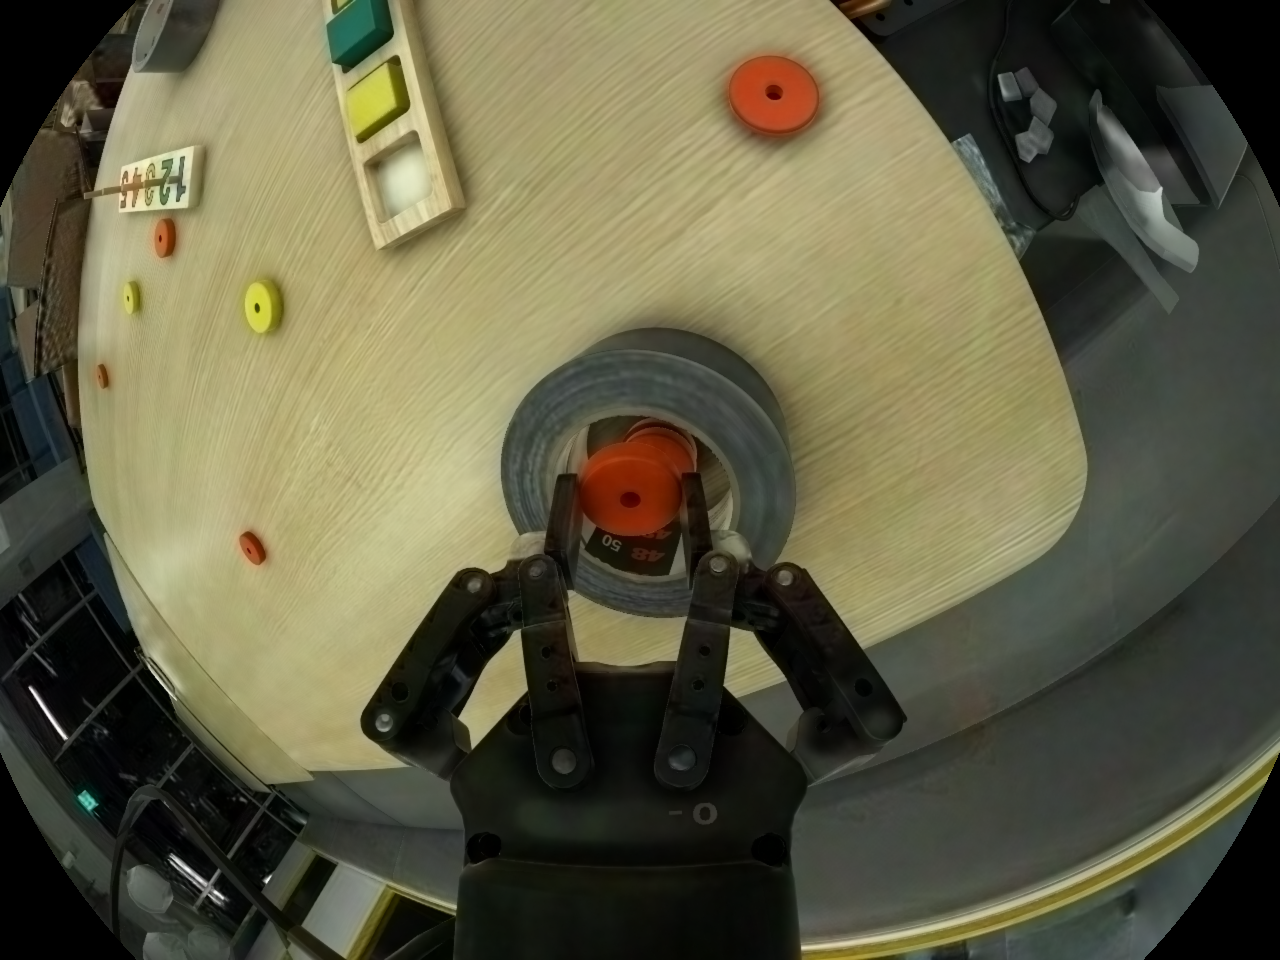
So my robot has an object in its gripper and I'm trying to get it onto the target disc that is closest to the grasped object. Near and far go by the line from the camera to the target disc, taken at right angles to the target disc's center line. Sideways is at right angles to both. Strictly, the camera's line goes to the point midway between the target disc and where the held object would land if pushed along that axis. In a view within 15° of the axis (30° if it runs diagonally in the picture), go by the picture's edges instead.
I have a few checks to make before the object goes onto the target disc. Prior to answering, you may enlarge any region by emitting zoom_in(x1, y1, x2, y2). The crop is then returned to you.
zoom_in(520, 330, 750, 560)
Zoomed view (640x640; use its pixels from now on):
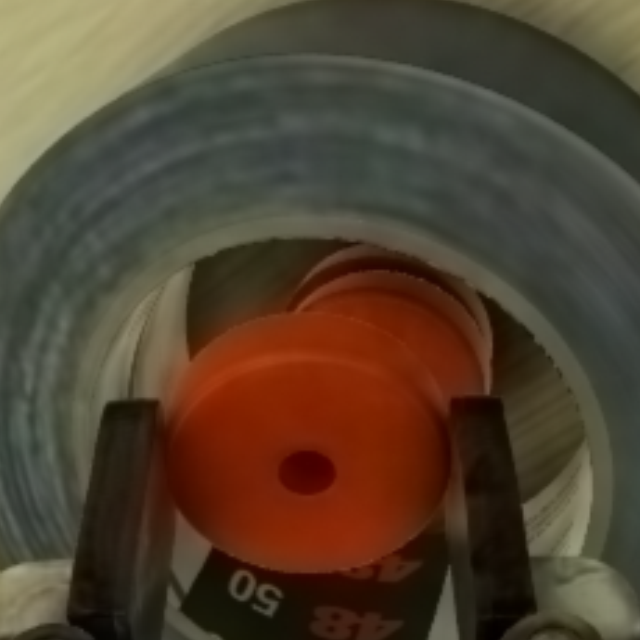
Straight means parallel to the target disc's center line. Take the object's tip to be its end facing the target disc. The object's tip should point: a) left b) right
b
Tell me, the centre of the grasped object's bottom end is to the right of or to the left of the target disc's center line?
Left
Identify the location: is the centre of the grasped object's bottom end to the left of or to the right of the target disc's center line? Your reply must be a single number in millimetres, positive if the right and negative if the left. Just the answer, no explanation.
-6.7
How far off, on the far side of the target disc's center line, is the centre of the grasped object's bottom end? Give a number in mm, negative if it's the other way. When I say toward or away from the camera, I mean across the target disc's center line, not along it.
-13.0
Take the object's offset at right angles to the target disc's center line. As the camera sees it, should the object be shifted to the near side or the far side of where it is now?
the far side
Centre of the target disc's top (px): (373, 393)
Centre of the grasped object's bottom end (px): (307, 424)
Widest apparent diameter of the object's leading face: 277 px
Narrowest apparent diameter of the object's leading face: 219 px
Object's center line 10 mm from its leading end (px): (307, 472)
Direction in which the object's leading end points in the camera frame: [-0.01, -0.60, 0.80]
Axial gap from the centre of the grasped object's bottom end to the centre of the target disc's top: 40.1 mm
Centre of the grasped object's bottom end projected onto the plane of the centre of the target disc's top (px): (368, 310)
